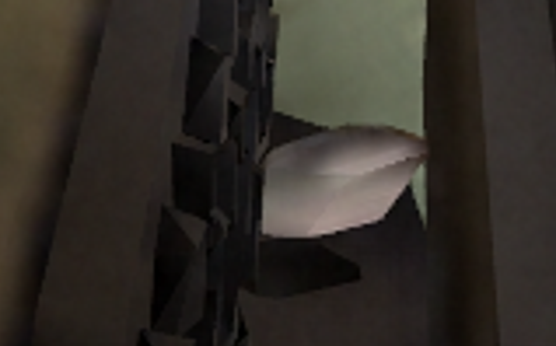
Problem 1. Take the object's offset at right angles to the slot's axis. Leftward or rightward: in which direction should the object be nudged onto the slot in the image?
Leftward

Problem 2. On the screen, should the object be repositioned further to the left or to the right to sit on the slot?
It should be repositioned further to the left.

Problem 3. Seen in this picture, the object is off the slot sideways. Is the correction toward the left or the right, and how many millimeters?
Toward the left, 1.1 mm

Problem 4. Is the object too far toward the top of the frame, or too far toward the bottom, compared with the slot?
Too far toward the top

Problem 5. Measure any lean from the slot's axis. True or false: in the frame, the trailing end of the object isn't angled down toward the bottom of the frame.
False

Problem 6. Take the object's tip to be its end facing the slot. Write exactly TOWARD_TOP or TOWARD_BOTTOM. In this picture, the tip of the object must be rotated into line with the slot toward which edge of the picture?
TOWARD_BOTTOM

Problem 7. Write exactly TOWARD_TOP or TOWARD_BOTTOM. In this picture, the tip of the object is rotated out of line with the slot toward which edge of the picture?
TOWARD_TOP

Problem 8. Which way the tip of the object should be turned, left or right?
It should be turned to the left.

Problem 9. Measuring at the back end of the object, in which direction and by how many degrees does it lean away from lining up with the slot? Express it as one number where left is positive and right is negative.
+6°
